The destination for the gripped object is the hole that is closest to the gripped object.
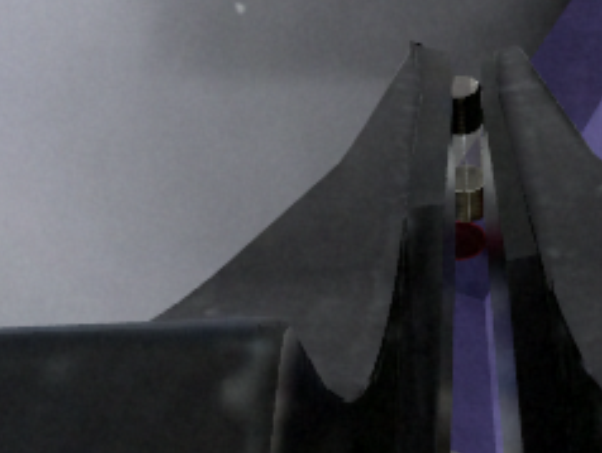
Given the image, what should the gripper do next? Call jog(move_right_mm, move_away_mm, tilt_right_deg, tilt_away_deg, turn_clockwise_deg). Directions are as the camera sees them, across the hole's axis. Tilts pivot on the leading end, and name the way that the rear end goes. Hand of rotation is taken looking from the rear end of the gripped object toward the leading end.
jog(-1.5, 3.1, 0, 0, 0)
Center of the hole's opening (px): (459, 240)
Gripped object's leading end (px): (468, 210)
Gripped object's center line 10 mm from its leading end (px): (463, 149)
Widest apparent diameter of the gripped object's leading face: 40 px
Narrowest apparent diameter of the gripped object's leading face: 28 px
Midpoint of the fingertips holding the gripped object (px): (460, 40)
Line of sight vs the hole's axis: 46°
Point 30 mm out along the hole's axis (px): (442, 54)
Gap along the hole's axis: 8 mm
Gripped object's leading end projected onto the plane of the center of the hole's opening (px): (472, 256)
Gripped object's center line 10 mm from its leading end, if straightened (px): (463, 149)
